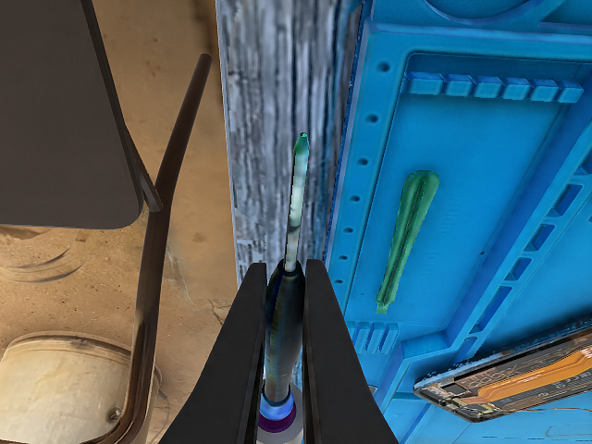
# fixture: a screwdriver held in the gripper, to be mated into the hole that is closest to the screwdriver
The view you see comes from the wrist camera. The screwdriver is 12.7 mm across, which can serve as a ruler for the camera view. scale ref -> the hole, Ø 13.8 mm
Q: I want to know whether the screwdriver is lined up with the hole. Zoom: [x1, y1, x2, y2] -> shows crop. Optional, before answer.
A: [220, 324, 340, 444]
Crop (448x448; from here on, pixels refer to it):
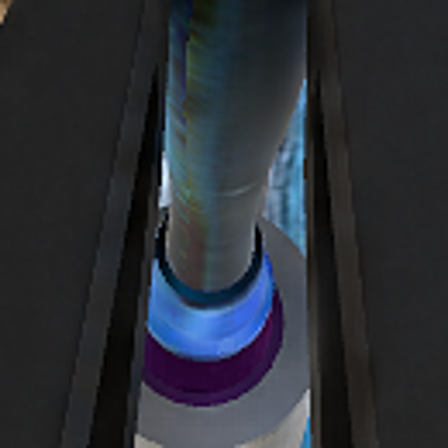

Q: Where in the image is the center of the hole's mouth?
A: (202, 319)

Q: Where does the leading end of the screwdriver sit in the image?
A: (204, 291)

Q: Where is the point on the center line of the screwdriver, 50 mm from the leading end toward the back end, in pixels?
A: (229, 65)

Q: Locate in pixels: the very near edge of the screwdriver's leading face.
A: (197, 363)

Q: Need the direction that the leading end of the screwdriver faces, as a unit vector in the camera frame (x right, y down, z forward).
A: [-0.07, 0.64, 0.77]

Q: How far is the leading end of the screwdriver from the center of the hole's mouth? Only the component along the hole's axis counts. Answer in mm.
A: 8 mm

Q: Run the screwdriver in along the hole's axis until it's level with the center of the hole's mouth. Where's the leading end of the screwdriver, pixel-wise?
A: (201, 322)

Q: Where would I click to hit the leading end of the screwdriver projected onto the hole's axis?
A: (205, 288)

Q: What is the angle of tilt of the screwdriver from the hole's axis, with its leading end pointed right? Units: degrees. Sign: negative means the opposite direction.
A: 0

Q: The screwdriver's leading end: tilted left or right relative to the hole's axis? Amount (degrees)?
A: 0 degrees

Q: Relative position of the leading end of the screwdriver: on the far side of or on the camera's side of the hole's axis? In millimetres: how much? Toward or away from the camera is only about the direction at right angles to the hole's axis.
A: 0 mm

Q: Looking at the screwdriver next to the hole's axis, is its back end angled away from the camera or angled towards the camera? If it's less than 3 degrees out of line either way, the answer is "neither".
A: towards

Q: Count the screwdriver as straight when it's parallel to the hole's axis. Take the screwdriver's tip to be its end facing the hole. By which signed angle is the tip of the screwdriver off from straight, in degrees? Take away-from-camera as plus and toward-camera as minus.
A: +4°
